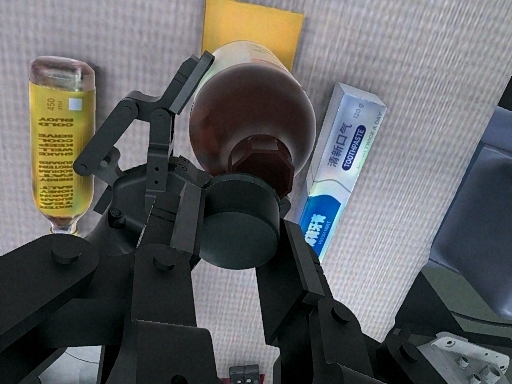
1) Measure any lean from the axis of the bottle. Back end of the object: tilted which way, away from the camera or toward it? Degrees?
Away from the camera, 12.0°

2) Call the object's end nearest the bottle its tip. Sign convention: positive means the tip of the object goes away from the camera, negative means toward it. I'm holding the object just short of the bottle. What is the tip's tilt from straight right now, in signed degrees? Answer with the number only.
-12.0

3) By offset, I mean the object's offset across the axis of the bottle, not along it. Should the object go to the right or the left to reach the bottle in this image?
The right

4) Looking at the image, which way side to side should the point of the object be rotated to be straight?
Left

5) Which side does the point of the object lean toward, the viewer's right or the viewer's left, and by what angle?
The viewer's right, 7.9°

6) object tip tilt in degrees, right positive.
7.9

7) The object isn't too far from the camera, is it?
Yes, it is.

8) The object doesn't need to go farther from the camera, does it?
No, it doesn't.
